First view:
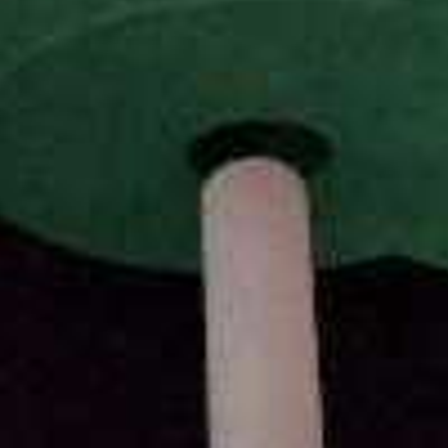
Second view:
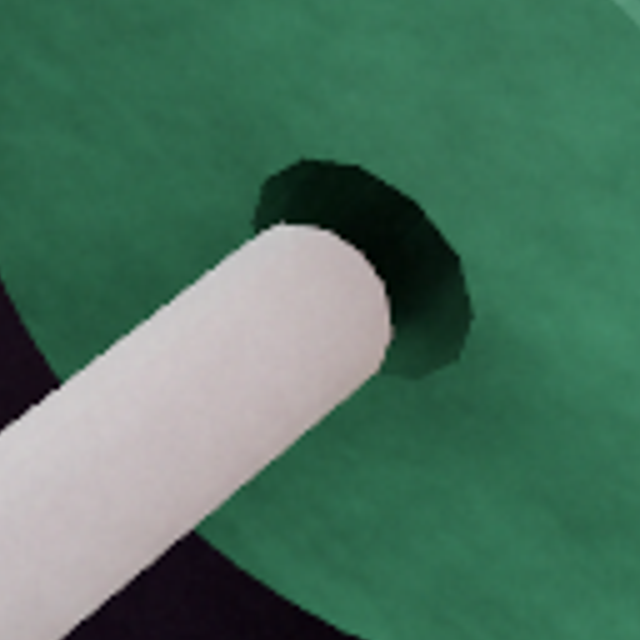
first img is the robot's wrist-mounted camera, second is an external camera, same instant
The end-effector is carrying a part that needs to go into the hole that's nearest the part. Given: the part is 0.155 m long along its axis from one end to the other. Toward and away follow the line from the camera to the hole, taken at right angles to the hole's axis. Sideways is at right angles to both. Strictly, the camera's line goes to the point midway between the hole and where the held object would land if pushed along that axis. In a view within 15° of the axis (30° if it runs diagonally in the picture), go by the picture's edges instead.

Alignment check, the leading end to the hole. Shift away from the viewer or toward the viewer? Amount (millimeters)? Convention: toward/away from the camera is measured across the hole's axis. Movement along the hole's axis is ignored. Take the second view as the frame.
toward, 0.4 mm
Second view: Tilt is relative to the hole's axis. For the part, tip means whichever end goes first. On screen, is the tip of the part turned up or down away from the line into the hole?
down
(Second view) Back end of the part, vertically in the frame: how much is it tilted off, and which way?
4°, up
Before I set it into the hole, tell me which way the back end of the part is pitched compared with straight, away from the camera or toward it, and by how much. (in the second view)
Toward the camera by 6°
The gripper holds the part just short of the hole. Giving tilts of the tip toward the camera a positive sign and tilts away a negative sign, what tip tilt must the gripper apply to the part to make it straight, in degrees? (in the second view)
+6°
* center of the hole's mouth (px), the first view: (258, 155)
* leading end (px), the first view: (253, 181)
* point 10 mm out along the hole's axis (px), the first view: (263, 265)
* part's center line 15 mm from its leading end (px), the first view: (261, 340)
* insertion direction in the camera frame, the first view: [-0.03, -0.90, 0.43]
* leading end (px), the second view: (325, 295)
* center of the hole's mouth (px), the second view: (361, 270)
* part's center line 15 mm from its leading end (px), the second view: (143, 443)
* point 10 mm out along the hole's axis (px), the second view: (243, 386)
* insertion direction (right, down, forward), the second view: [0.57, -0.52, 0.64]
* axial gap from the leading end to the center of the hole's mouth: 2.3 mm
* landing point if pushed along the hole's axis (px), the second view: (352, 269)
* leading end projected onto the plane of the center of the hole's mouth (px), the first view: (252, 156)
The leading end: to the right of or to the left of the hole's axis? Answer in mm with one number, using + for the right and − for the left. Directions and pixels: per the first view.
-0.5
